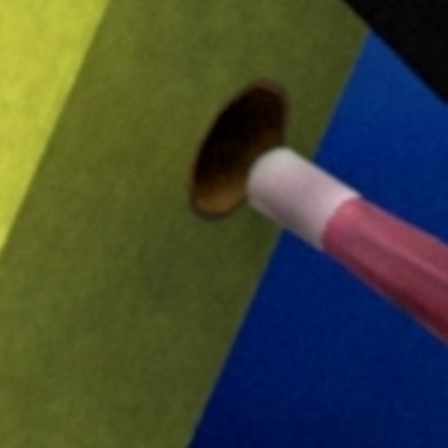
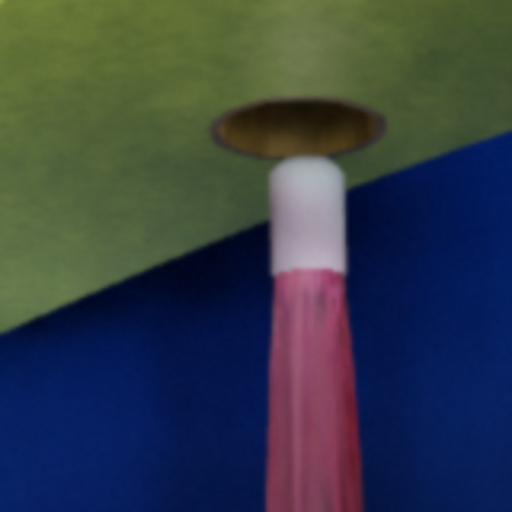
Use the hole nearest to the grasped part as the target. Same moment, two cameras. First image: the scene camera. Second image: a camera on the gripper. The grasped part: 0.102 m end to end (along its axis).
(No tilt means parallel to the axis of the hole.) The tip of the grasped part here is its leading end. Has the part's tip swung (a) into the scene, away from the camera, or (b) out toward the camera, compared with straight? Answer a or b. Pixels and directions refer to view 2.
b
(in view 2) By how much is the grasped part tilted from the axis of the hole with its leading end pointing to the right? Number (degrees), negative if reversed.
0
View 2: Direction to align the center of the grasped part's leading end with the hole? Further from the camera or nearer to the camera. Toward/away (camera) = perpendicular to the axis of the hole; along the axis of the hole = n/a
Nearer
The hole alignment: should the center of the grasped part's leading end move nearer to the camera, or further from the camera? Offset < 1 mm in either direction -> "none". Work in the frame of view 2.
Nearer
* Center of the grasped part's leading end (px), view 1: [259, 170]
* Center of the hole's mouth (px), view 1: [238, 149]
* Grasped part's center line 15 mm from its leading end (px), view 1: [409, 268]
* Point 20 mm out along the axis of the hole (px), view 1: [439, 261]
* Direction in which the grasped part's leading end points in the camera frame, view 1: [-0.76, -0.49, 0.44]
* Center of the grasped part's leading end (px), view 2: [306, 159]
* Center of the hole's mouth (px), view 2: [298, 130]
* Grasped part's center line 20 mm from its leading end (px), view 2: [312, 445]
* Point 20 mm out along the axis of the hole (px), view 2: [306, 414]
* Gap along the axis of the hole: 1.6 mm
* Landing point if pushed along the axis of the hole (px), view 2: [305, 138]
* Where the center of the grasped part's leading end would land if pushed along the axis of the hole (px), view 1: [243, 162]
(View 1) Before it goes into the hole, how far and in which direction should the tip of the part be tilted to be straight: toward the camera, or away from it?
4° away from the camera
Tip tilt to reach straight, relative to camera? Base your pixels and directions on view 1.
4° away from the camera.
